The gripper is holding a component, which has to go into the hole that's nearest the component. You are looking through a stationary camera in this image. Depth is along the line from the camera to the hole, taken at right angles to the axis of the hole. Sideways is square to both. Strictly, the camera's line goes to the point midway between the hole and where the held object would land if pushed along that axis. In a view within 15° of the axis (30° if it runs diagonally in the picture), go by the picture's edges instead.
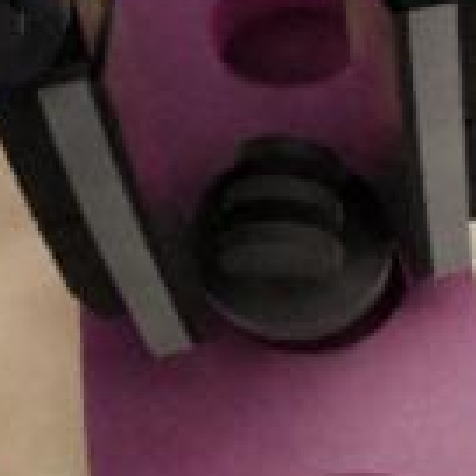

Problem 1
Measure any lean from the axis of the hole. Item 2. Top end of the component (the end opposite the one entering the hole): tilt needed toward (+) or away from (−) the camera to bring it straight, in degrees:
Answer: 3°

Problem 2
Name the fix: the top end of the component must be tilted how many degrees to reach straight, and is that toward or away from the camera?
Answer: 3 degrees toward the camera

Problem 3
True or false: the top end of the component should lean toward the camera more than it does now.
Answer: True

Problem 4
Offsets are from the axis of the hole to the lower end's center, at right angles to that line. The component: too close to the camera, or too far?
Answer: Too far

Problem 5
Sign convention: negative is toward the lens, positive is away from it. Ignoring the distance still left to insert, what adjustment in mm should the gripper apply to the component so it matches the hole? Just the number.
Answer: -1.0

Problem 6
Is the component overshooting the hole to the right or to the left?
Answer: left

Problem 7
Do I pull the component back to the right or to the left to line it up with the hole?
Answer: right
